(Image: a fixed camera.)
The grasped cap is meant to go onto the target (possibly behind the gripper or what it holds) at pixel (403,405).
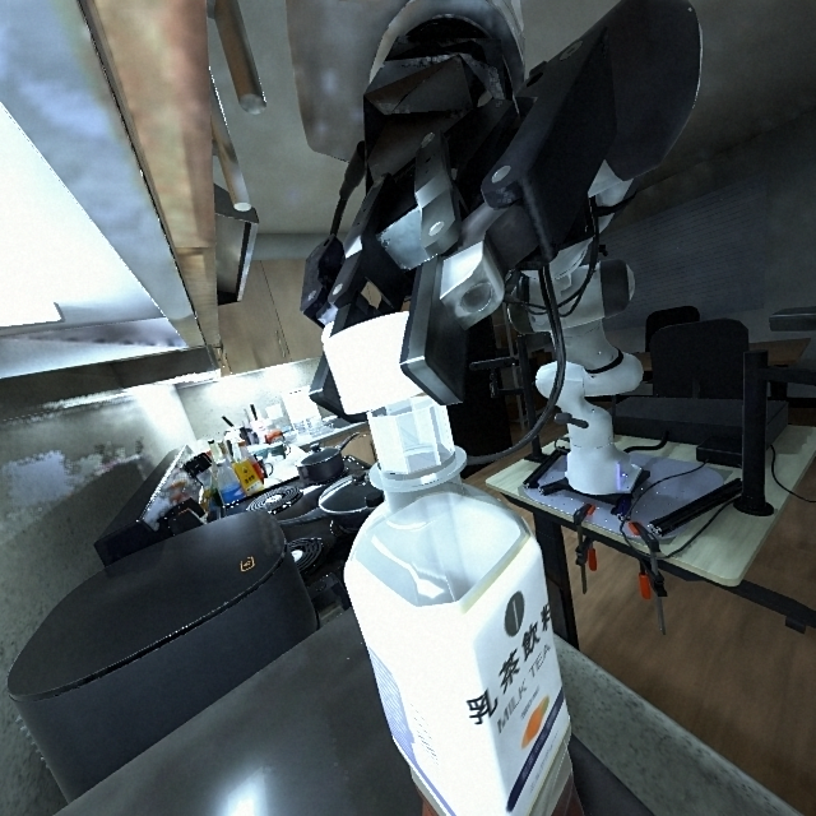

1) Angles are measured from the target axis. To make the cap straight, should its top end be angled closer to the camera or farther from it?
It should be angled closer to the camera.

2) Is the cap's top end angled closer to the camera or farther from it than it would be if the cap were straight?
It's angled farther from the camera.

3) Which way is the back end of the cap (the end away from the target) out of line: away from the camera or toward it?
Away from the camera

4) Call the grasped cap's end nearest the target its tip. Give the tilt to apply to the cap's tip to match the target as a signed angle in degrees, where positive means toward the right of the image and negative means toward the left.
-5°

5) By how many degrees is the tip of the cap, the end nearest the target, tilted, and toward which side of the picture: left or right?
5° to the right

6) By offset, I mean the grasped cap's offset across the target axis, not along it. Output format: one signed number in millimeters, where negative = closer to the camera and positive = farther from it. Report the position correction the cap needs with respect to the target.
4.3

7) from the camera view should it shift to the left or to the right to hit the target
to the right
